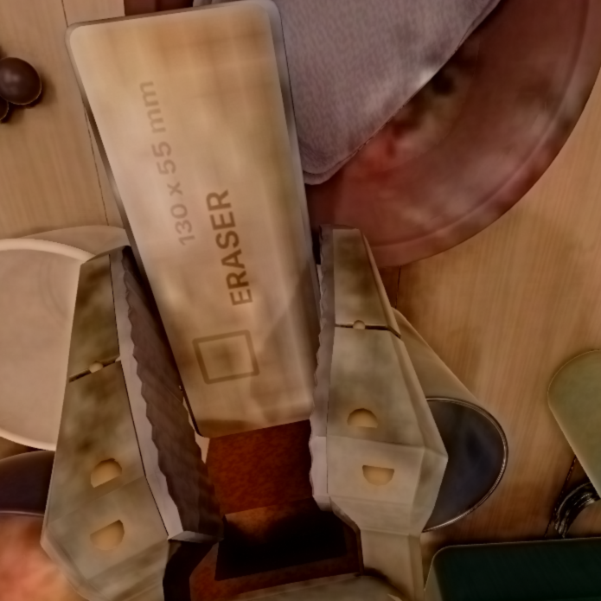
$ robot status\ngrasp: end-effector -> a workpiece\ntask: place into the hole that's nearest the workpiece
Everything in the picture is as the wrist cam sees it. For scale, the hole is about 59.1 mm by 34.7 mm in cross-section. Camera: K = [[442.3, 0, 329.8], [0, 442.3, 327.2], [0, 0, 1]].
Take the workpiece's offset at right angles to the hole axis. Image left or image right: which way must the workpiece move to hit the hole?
Image left
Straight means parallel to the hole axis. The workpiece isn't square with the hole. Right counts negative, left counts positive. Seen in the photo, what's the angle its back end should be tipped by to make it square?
2°
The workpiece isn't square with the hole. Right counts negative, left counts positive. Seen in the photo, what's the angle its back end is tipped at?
-2°
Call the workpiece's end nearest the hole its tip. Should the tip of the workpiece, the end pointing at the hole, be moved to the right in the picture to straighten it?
Yes
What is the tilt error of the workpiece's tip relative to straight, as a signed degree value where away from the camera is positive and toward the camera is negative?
-5°
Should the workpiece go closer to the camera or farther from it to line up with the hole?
Closer
